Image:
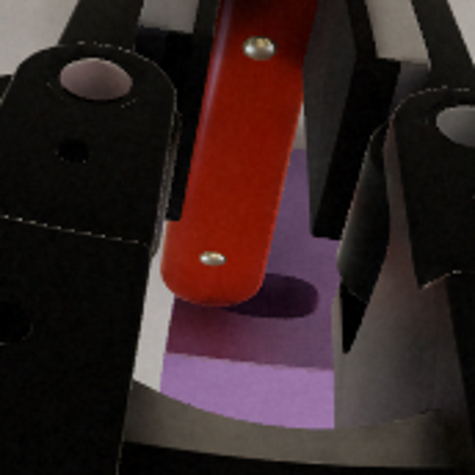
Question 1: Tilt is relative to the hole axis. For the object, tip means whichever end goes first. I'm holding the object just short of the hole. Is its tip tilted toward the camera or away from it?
Away from the camera.

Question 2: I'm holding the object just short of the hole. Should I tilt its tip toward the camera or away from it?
Toward the camera.

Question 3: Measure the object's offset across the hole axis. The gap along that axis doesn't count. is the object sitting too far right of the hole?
no

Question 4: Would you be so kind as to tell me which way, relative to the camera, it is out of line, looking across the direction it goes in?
Toward the camera

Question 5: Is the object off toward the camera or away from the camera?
toward the camera
